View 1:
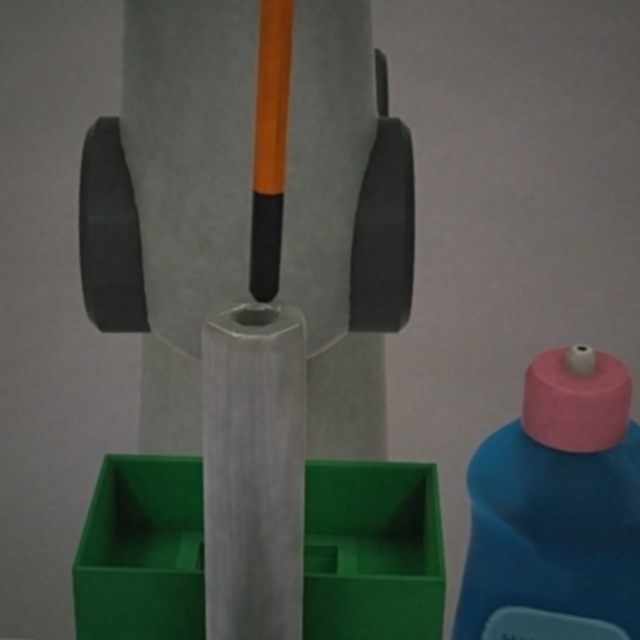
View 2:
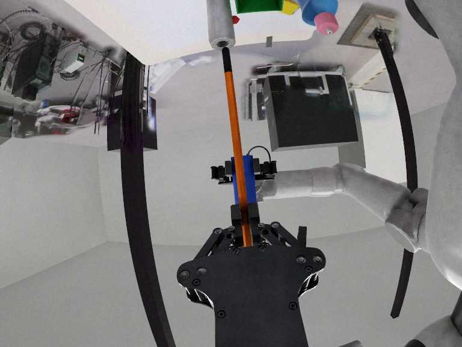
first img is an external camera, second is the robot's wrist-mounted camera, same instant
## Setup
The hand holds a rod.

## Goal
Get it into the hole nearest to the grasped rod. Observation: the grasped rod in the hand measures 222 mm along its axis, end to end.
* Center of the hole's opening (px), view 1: [254, 315]
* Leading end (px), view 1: [263, 300]
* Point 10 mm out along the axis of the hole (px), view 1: [254, 275]
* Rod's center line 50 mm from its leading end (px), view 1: [273, 92]
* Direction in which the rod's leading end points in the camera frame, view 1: [-0.06, 0.90, 0.43]
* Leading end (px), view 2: [225, 47]
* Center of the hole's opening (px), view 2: [222, 44]
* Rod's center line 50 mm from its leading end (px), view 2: [231, 96]
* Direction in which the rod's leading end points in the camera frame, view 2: [-0.11, -0.99, -0.05]
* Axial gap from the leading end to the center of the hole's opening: 3.0 mm
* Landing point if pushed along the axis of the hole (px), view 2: [224, 45]
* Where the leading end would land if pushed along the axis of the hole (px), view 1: [263, 312]
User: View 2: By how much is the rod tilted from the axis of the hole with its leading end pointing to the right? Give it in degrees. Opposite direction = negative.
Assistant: -1
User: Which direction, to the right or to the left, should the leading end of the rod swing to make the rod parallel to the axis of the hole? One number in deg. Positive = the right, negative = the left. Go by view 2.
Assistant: +1
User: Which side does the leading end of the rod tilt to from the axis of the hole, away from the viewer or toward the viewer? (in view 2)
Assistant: Toward
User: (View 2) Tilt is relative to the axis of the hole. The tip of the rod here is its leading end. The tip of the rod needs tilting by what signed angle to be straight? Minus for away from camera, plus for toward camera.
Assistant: -2°
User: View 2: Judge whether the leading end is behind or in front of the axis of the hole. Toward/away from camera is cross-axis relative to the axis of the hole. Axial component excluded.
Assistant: Behind
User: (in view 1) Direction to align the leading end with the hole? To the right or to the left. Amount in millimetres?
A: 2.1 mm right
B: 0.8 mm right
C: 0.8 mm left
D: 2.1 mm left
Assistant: D
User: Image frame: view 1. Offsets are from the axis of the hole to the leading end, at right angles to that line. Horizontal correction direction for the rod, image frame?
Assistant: left
